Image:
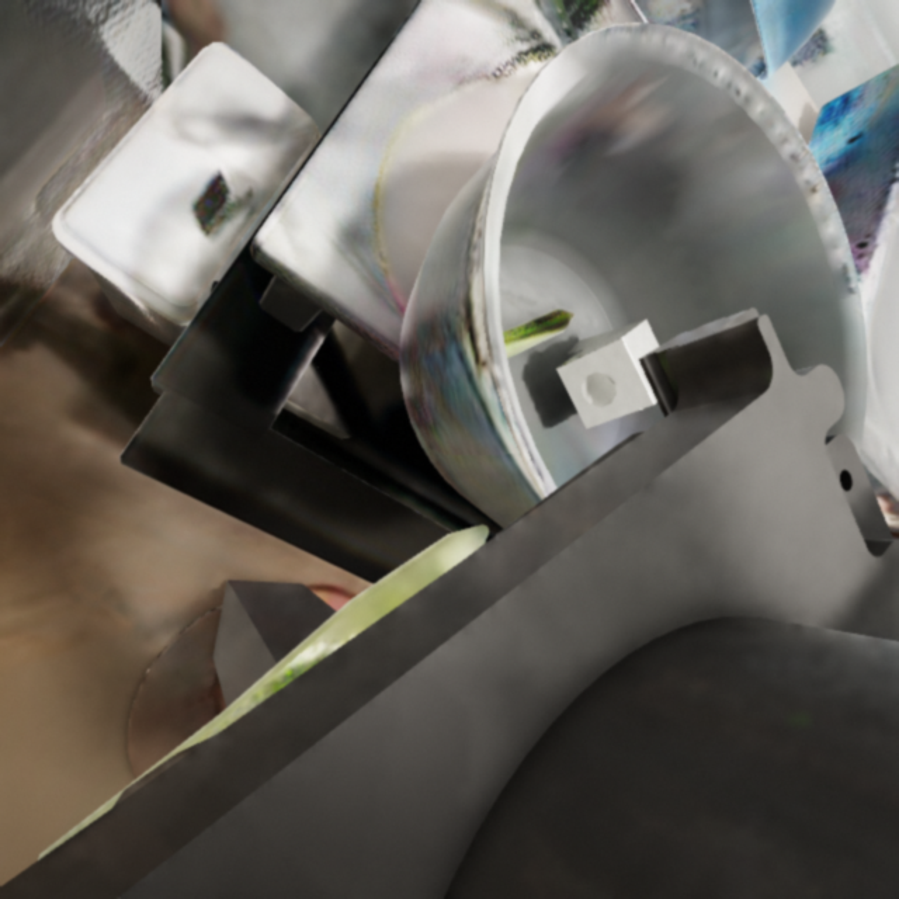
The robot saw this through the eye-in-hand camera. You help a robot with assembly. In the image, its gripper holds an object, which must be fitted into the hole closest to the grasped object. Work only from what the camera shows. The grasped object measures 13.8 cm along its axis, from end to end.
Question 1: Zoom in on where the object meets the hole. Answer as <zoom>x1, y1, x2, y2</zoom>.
<zoom>360, 320, 680, 640</zoom>
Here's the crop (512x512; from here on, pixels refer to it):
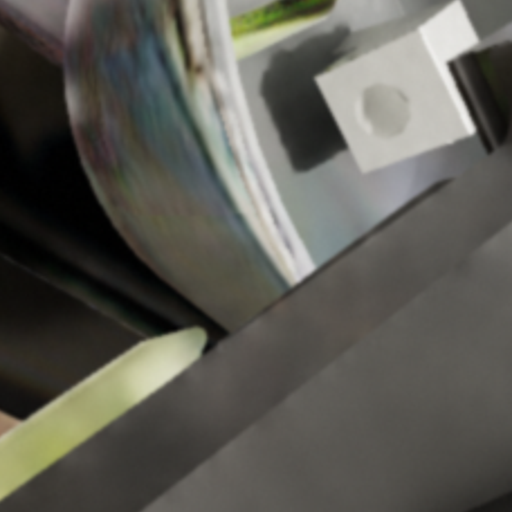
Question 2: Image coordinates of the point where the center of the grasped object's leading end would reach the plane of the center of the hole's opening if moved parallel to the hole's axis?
(387, 149)
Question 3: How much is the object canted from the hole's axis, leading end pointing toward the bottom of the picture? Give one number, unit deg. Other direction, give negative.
-1
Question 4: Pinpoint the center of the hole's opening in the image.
(382, 111)
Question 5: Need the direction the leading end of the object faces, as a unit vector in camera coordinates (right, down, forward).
[0.62, -0.40, 0.68]
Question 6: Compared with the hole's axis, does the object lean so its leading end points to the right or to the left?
right
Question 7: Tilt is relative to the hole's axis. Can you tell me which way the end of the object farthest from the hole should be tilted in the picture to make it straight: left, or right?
Right
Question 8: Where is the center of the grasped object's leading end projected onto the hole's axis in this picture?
(188, 281)
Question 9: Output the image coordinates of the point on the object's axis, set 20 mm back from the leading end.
(144, 383)
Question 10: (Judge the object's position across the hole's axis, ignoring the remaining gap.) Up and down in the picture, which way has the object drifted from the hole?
Down
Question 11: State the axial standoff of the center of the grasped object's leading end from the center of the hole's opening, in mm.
117.8
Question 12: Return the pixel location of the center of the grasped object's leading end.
(199, 334)
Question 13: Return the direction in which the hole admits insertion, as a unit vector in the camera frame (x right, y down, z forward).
[0.56, -0.40, 0.72]
